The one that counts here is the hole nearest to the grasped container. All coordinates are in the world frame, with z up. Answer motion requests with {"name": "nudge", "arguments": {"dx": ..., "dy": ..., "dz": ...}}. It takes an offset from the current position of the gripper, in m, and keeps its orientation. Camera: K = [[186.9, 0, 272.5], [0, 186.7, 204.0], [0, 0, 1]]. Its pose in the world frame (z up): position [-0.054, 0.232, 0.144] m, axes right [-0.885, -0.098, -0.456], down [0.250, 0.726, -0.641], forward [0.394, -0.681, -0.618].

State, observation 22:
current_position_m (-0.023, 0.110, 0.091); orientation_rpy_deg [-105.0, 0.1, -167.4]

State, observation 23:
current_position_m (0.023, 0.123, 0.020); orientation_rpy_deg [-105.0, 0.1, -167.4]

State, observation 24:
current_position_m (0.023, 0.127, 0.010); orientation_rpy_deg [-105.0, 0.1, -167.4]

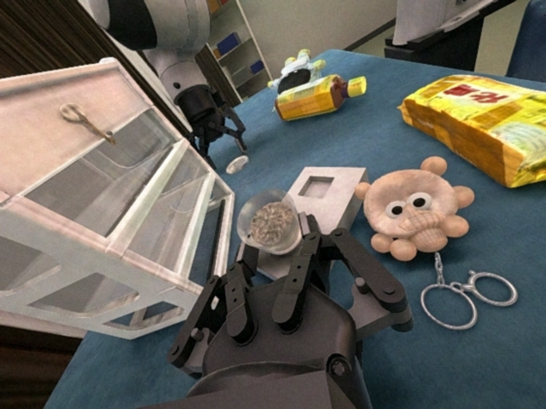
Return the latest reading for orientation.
[-105.0, 0.1, -167.4]
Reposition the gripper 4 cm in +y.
{"name": "nudge", "arguments": {"dx": 0.000, "dy": 0.040, "dz": 0.000}}
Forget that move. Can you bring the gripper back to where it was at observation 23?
{"name": "nudge", "arguments": {"dx": 0.000, "dy": -0.004, "dz": 0.010}}
